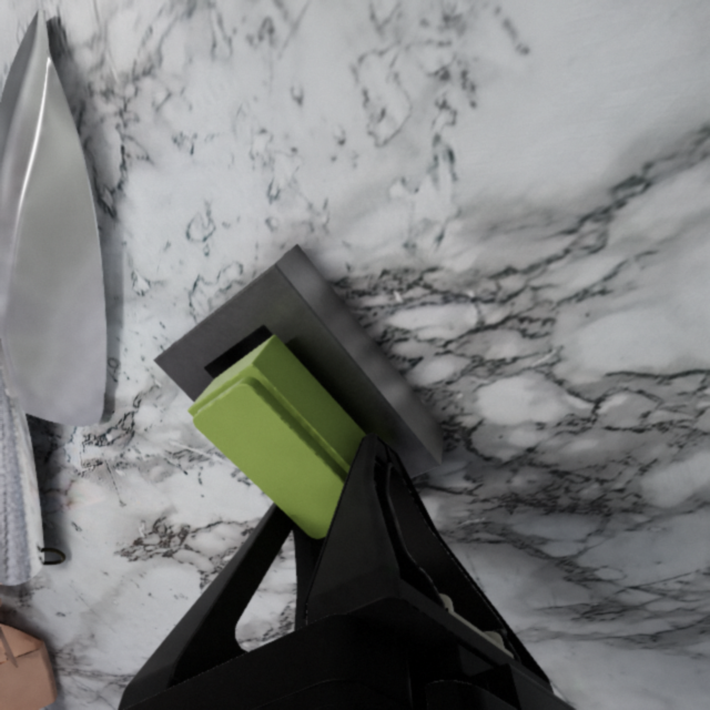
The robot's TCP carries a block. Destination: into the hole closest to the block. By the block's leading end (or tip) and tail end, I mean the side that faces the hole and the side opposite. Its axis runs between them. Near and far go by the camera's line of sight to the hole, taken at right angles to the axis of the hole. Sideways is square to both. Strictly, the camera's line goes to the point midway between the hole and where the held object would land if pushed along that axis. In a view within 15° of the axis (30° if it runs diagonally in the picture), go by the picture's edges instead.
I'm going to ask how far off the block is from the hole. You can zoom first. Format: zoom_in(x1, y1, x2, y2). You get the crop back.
zoom_in(150, 240, 510, 600)
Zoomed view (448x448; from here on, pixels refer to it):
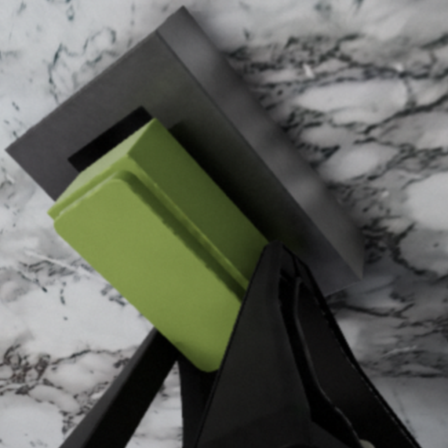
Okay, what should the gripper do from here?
Move the block 6.4 mm left and 5.1 mm farther from the camera. Then push it straight in.
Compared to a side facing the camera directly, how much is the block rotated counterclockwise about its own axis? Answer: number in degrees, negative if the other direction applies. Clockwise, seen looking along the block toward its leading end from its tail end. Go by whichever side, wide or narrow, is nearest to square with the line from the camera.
-27
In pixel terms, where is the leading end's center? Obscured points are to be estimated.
(193, 227)
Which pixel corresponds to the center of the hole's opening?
(175, 214)
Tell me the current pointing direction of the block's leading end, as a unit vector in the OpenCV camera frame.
[0.21, -0.49, 0.85]
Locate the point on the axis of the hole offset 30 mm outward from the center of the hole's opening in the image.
(136, 283)
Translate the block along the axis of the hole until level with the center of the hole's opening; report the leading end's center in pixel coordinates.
(201, 212)
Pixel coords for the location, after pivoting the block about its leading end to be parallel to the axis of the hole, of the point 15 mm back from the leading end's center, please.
(176, 262)
